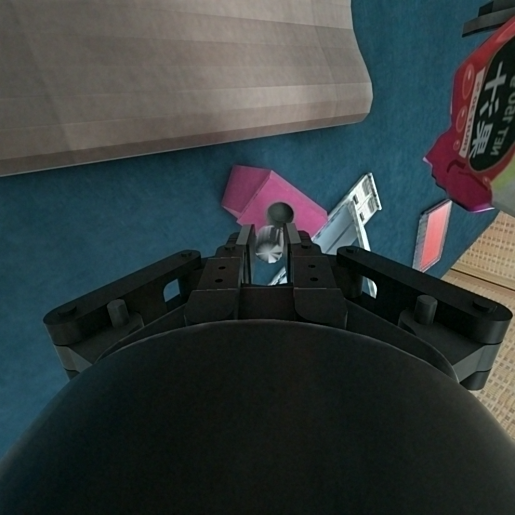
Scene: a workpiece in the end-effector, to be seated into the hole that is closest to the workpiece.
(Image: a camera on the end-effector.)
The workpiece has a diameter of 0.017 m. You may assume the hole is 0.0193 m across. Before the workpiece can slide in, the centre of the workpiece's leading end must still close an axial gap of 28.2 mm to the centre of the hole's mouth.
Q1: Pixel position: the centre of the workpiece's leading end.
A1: (270, 236)

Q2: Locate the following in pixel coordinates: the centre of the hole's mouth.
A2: (280, 215)

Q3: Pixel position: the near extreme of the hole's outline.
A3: (282, 202)

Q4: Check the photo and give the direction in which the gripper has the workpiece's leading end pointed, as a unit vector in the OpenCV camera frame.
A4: [0.12, -0.56, 0.82]

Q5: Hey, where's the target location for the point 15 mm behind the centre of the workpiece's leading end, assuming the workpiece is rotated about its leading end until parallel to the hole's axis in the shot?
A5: (268, 249)

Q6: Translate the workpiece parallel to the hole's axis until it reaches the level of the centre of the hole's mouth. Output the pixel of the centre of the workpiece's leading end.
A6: (274, 217)

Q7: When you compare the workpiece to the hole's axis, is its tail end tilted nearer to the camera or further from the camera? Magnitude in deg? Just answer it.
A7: further, 1°

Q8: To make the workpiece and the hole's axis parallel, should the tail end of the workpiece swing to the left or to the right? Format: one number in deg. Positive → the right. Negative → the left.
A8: -1

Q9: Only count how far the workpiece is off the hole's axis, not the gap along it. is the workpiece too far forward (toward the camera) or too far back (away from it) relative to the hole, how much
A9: too far back, 2.6 mm

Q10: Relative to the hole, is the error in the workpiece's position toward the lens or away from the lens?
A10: Away from the lens
